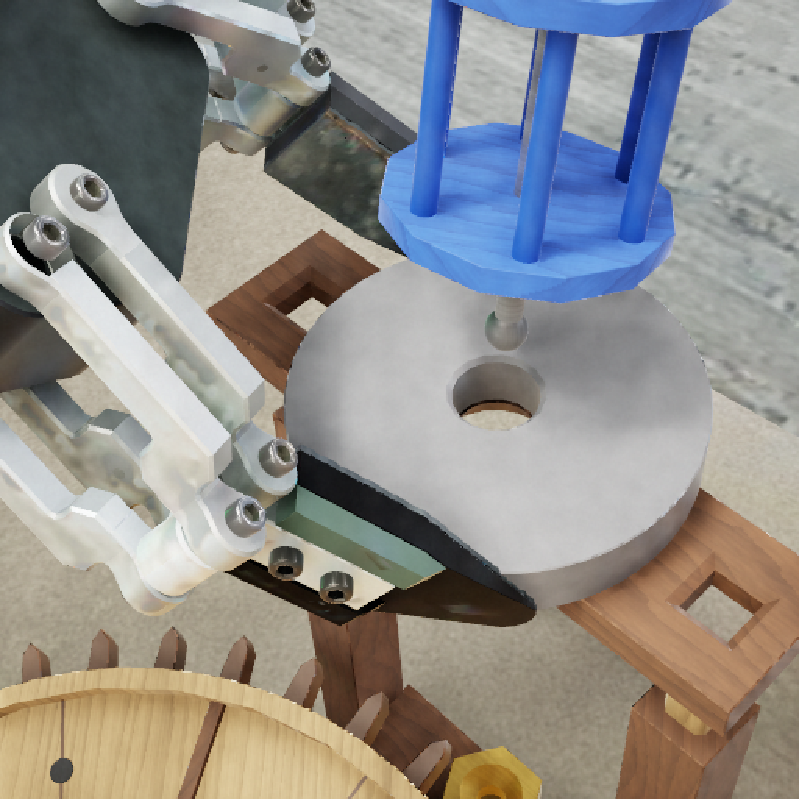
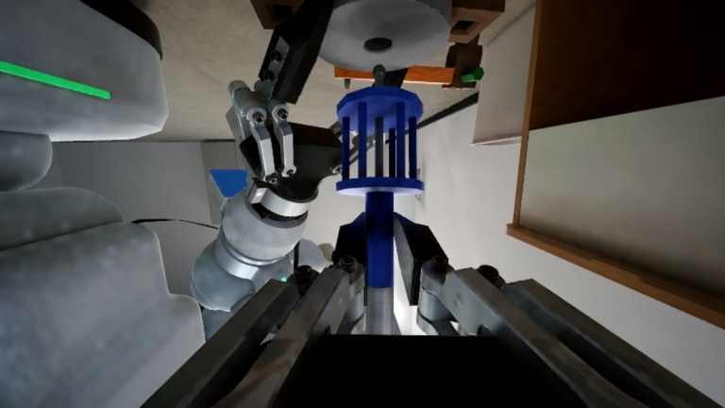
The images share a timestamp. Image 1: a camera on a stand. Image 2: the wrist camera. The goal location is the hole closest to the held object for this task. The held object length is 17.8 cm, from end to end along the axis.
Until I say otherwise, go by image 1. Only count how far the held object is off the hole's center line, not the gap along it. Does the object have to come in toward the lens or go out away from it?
in
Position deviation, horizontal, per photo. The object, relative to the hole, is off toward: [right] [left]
Right
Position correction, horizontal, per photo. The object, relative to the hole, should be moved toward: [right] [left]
Left
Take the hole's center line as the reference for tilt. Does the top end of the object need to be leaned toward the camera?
Yes
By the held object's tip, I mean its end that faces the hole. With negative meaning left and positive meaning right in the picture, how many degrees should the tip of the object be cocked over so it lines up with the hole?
7°
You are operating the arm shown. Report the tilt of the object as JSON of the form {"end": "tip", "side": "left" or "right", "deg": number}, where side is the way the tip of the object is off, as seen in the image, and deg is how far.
{"end": "tip", "side": "left", "deg": 7}
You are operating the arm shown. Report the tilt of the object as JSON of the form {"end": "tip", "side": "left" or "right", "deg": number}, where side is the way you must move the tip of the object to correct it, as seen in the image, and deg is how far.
{"end": "tip", "side": "right", "deg": 7}
